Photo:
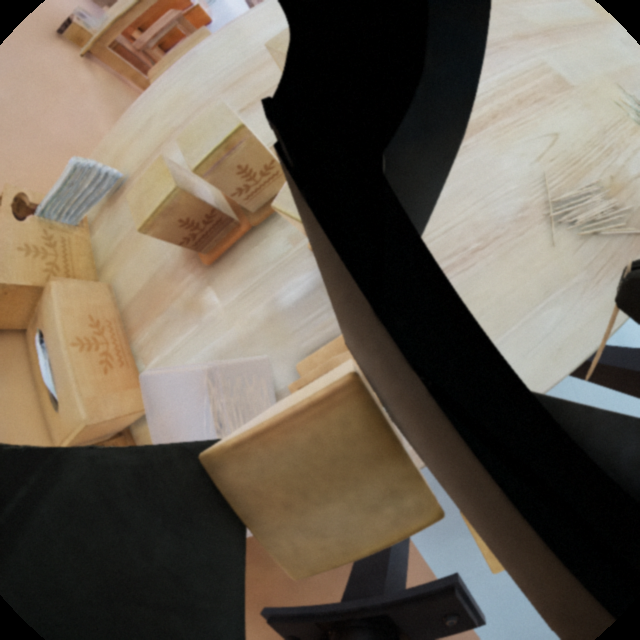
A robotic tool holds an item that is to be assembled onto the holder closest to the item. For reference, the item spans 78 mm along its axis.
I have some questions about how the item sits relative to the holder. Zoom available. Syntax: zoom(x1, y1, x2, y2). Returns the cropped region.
zoom(160, 280, 490, 610)
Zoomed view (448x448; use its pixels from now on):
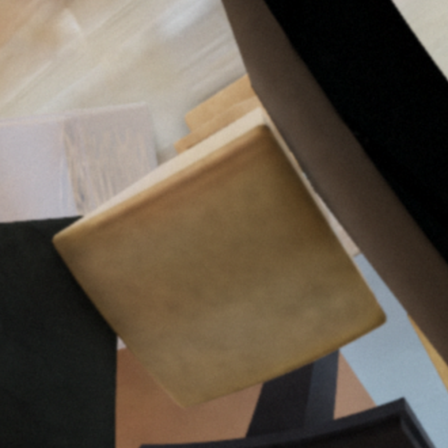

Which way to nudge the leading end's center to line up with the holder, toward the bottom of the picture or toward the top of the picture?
up

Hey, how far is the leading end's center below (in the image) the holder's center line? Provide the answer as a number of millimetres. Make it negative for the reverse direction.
7

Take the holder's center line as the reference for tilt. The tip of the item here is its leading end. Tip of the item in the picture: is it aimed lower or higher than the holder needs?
lower

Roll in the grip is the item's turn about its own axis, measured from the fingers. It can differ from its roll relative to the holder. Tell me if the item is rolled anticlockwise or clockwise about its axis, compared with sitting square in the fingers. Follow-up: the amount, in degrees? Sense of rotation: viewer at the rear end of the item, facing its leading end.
0°

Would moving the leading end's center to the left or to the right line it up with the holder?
left

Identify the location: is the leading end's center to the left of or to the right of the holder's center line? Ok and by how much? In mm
right, 9 mm

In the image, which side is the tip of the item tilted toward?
Left

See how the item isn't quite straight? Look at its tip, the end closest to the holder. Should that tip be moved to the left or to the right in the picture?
Right
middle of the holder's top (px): (224, 159)
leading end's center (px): (240, 188)
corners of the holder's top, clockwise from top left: (170, 144), (237, 102), (281, 174), (212, 211)
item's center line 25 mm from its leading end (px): (236, 208)
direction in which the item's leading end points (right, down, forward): [0.10, 0.10, 0.99]
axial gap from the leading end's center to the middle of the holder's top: 11 mm
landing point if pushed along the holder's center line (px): (247, 179)
